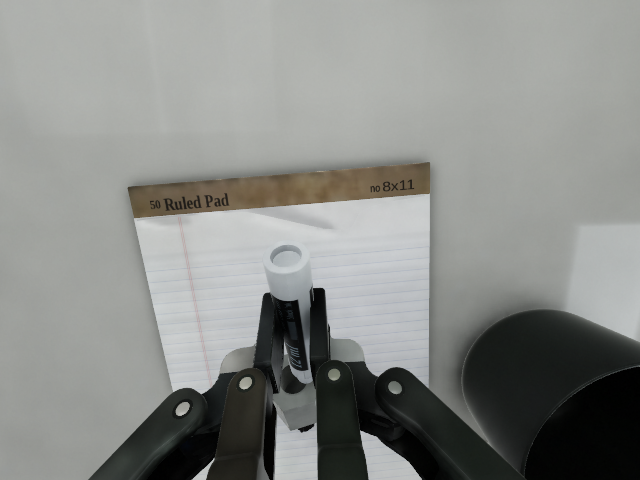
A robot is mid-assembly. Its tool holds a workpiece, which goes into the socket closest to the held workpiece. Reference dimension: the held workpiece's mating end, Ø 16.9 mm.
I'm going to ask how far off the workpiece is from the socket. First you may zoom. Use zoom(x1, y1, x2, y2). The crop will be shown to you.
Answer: zoom(270, 300, 370, 400)
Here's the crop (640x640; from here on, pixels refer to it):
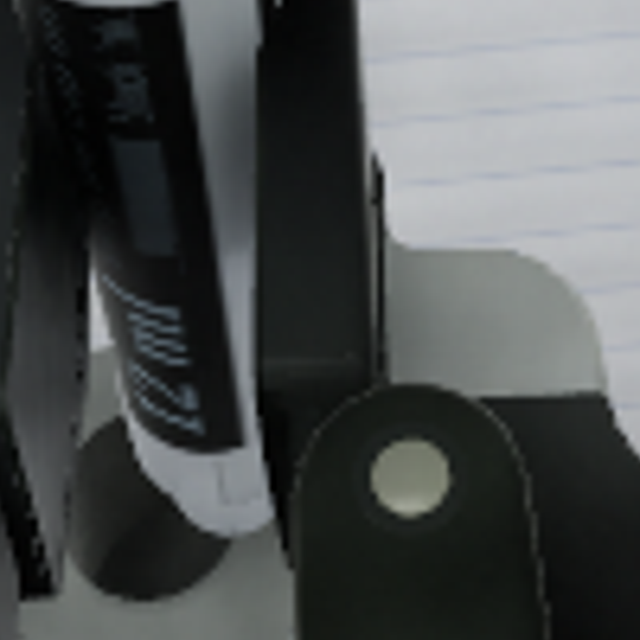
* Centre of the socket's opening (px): (150, 500)
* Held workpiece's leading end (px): (232, 469)
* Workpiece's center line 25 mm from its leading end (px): (212, 350)
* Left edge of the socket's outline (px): (58, 527)
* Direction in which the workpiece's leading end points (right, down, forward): [0.04, 0.74, 0.67]
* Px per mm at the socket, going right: 10.5
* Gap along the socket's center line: 3.5 mm
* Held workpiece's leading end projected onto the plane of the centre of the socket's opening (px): (234, 484)
